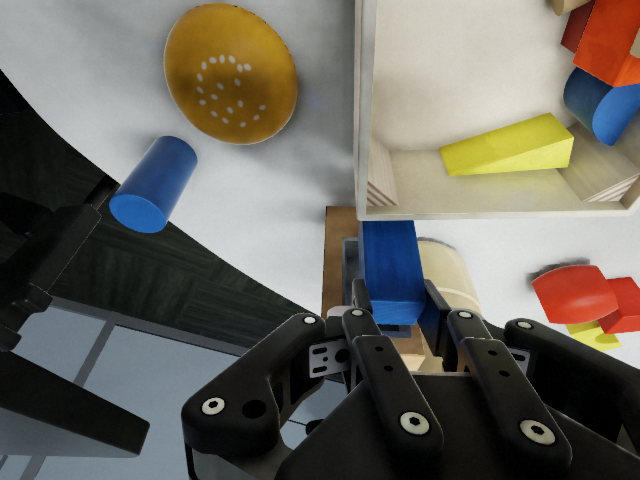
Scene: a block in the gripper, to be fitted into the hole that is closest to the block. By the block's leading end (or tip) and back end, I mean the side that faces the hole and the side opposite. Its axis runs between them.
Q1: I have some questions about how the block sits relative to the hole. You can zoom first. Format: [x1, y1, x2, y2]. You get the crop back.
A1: [280, 180, 460, 360]
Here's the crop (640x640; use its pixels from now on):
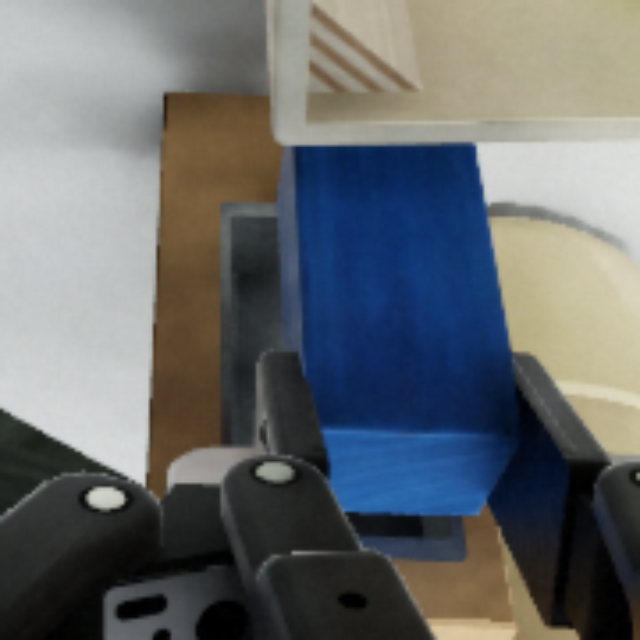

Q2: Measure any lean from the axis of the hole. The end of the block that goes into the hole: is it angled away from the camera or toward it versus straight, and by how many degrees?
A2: Away from the camera, 7°

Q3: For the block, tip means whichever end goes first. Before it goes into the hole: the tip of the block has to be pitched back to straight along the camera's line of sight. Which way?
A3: Toward the lens

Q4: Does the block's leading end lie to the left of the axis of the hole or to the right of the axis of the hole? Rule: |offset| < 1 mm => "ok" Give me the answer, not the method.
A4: right

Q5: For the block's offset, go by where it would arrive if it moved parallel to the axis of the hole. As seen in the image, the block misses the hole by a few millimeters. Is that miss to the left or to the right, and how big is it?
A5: To the right, 6 mm

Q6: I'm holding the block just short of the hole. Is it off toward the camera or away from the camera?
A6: It's off away from the camera.

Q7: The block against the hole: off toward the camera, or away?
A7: away
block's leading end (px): [368, 341]
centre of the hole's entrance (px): [328, 358]
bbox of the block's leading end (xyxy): [276, 195, 480, 518]
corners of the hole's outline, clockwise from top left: [229, 214], [405, 221], [453, 539], [233, 529]
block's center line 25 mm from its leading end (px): [393, 259]
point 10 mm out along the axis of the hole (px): [337, 323]
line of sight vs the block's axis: 31°
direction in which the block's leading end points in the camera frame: [0.02, 0.58, 0.81]
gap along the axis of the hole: 4 mm
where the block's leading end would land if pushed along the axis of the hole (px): [364, 356]
